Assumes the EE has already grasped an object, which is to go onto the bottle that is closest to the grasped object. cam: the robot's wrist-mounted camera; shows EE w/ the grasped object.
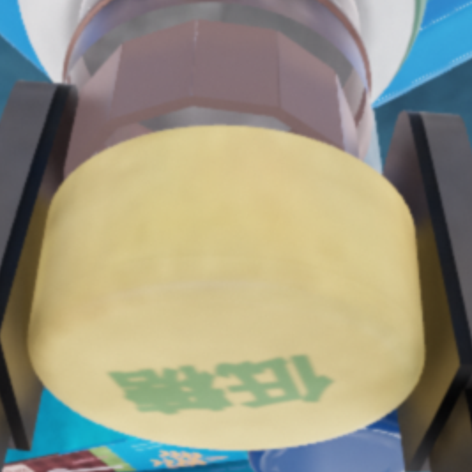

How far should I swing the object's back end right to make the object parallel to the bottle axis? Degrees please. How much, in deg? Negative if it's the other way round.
+1

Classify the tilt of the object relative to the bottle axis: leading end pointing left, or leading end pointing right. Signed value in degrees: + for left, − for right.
-1

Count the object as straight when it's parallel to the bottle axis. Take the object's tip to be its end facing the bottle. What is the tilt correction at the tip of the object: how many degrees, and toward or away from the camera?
6° away from the camera

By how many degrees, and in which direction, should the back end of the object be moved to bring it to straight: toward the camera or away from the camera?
6°, toward the camera
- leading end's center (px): (230, 246)
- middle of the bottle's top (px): (211, 213)
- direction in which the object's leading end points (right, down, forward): [-0.01, -0.80, 0.59]
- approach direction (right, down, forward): [-0.04, -0.74, 0.68]
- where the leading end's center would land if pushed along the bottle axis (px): (230, 215)
